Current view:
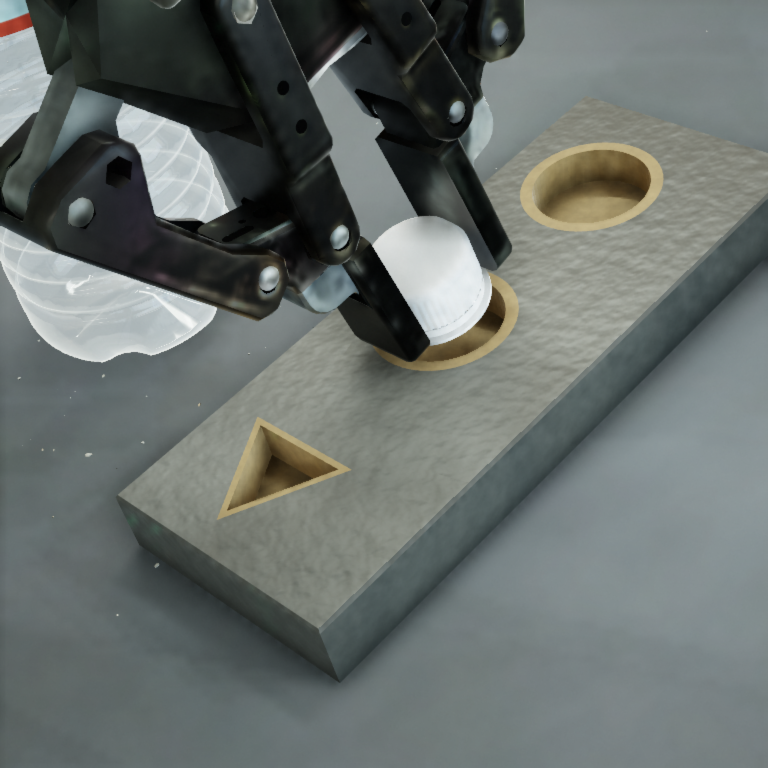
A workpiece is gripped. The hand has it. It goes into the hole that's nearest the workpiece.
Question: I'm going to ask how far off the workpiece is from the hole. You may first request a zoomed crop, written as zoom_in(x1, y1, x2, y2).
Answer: zoom_in(350, 200, 580, 430)
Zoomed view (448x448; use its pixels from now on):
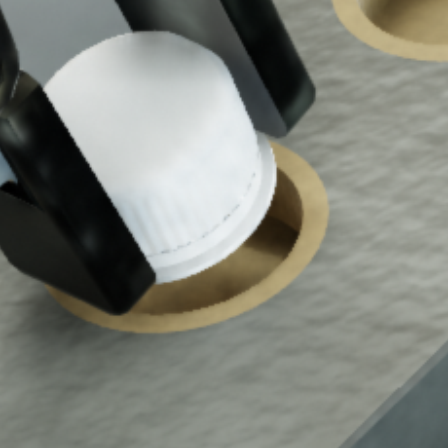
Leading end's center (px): (167, 195)
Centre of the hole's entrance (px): (181, 229)
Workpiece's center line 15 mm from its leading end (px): (130, 117)
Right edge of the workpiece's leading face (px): (274, 156)
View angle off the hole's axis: 50 deg
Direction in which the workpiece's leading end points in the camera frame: [0.32, 0.57, 0.76]
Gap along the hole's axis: 4.5 mm
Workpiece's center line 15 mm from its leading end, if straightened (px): (142, 99)
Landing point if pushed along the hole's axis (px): (175, 223)
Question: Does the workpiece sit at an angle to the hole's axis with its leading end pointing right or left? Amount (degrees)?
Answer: Right, 7 deg
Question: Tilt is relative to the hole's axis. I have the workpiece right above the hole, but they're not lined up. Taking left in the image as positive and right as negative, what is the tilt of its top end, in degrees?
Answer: 7°
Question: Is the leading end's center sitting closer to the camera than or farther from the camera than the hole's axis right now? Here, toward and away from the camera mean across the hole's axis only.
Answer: Farther
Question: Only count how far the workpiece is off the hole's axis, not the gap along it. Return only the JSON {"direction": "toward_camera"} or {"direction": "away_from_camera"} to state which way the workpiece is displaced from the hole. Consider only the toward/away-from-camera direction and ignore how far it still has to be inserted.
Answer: {"direction": "away_from_camera"}
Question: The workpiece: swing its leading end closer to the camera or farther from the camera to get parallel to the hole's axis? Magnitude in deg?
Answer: Closer, 8 deg
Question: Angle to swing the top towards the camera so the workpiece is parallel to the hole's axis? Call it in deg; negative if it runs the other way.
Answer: -8
